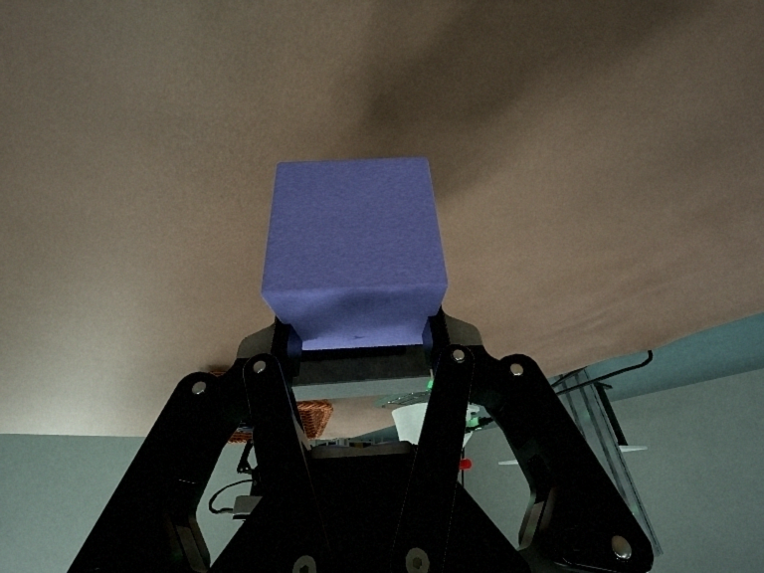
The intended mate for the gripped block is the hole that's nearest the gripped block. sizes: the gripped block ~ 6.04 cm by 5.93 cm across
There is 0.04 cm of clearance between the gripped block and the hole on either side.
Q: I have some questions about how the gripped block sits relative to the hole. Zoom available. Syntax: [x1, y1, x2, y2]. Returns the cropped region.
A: [200, 160, 520, 480]
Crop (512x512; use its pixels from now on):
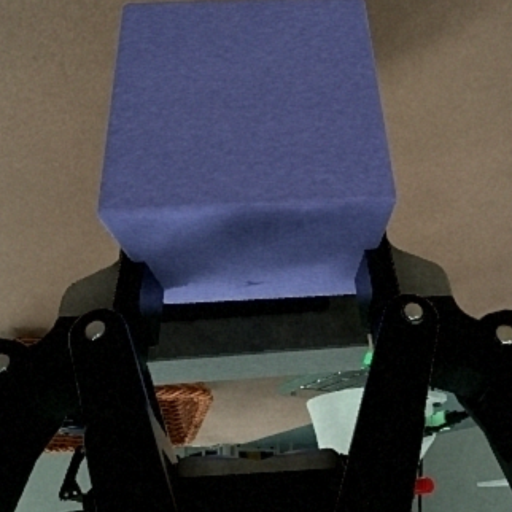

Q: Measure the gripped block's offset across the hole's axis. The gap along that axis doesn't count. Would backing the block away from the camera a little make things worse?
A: No

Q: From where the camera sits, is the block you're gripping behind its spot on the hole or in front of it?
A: In front

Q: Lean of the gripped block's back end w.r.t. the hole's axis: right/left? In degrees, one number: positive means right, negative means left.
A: 0

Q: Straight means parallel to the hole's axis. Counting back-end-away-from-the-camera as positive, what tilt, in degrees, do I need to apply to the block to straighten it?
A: 6 degrees

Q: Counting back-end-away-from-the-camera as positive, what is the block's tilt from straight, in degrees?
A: -6 degrees
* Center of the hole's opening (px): (237, 237)
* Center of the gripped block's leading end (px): (259, 212)
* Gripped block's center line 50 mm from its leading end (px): (249, 123)
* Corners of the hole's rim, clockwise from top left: (158, 175), (314, 165), (330, 310), (146, 323)
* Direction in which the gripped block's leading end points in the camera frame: [0.00, 0.45, 0.89]
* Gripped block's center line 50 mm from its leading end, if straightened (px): (245, 107)
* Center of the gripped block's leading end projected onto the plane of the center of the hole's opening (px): (263, 241)
